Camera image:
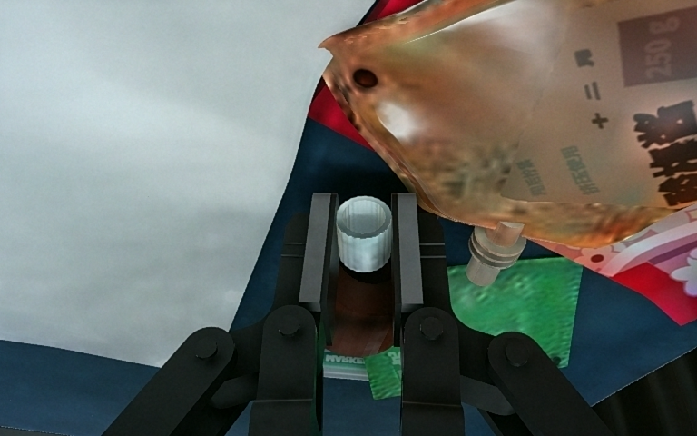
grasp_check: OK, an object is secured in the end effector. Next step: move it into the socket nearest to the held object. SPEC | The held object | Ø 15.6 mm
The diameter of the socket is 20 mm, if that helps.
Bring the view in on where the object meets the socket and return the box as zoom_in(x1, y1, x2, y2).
zoom_in(290, 200, 420, 330)
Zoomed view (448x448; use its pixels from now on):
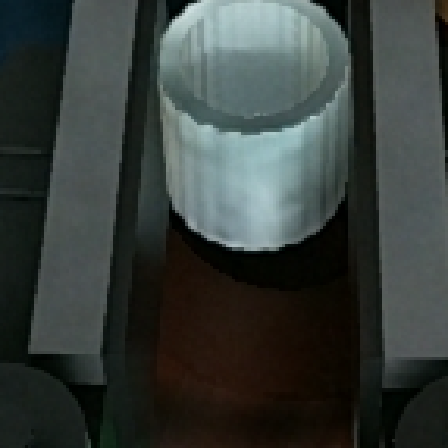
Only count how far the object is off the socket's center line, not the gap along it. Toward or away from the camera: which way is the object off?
Toward the camera
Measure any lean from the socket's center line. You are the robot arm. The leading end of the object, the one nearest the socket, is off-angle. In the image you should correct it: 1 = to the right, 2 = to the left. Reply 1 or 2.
2
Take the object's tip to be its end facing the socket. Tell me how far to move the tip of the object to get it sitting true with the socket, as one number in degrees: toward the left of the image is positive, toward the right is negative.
12°
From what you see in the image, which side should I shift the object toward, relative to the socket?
The right
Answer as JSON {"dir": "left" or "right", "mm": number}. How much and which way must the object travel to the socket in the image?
{"dir": "right", "mm": 1.7}
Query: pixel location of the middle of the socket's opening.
[272, 194]
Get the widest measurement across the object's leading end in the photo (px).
182 px
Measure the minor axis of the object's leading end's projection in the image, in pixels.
146 px
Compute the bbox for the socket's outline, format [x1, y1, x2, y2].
[161, 105, 381, 290]
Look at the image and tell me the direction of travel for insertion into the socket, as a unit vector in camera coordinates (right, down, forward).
[-0.18, 0.62, 0.76]
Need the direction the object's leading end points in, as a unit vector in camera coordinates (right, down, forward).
[0.04, 0.64, 0.77]
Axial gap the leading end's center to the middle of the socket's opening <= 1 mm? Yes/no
no
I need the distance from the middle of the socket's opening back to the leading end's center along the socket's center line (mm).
5.5 mm
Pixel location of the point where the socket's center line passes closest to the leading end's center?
[285, 159]
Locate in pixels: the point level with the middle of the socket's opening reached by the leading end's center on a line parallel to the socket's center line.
[244, 215]
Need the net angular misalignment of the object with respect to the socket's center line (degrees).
13 deg
